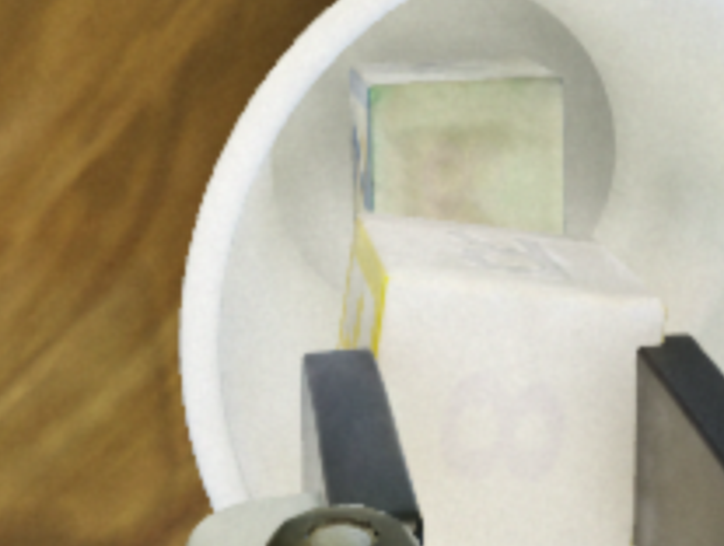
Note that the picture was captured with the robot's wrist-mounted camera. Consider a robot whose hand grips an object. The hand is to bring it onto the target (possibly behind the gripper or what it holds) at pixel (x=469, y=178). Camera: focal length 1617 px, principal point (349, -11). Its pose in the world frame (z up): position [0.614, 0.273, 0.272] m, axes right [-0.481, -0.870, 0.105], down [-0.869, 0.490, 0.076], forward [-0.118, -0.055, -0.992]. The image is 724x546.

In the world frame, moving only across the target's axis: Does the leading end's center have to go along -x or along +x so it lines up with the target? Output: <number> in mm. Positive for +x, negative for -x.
3.2
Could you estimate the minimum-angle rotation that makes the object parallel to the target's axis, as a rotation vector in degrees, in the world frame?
[0, 1, 0]
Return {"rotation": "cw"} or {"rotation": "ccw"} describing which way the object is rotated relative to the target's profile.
{"rotation": "cw"}
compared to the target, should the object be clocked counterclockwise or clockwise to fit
counterclockwise
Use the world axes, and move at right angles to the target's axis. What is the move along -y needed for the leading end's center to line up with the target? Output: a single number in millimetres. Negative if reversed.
13.8
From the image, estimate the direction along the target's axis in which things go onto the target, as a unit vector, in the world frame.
[0.00, 0.00, -1.00]
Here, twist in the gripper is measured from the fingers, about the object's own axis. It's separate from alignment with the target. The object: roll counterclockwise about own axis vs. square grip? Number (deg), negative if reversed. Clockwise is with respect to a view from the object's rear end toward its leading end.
-8.6
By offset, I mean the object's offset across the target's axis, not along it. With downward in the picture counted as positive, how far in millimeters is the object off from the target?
+9.4 mm
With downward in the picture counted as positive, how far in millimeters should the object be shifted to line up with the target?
-9.4 mm
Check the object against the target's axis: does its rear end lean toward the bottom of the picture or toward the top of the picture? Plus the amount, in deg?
down, 0.7 degrees
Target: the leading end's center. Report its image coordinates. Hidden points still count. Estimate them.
(460, 343)
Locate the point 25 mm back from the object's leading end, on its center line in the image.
(501, 418)
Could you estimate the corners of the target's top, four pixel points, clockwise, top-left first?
(367, 83), (565, 75), (568, 270), (373, 281)
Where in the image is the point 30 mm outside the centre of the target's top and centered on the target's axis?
(509, 221)
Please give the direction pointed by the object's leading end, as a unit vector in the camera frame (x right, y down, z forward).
[-0.10, -0.09, 0.99]
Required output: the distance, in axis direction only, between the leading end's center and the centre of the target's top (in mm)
52.5 mm
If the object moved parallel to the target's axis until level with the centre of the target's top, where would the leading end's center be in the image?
(400, 241)
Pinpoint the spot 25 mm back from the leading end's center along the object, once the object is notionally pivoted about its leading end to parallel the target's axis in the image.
(502, 415)
